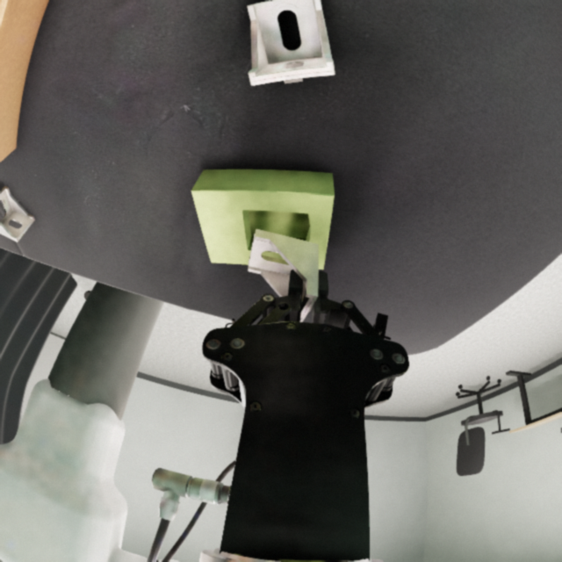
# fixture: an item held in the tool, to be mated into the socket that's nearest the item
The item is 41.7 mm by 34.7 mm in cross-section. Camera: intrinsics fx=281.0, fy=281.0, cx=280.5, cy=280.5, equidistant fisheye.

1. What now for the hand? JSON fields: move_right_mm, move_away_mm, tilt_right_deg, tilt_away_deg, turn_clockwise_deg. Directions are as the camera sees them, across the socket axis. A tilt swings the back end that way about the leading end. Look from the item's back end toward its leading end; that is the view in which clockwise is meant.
{"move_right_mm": -5.3, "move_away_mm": -6.9, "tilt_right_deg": 0, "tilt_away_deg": -1, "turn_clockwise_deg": -13}
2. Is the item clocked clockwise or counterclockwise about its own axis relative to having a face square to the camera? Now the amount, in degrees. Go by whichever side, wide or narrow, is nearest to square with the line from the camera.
8° clockwise
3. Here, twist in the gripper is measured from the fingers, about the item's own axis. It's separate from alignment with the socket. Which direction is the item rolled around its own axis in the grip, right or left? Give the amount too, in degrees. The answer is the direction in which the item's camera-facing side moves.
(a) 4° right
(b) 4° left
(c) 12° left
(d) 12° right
d
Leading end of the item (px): x=282, y=251
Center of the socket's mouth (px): x=277, y=233
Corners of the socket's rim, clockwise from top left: x=242, y=209, x=312, y=213, x=308, y=254, x=247, y=250
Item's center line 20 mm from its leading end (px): x=279, y=276
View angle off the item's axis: 48°
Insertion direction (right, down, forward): [0.10, -0.79, 0.61]
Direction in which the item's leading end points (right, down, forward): [0.10, -0.80, 0.59]
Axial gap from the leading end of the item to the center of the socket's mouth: 9.6 mm
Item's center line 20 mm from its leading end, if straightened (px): x=279, y=275
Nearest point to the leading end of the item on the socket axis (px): x=275, y=243
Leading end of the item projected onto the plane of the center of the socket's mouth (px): x=284, y=241
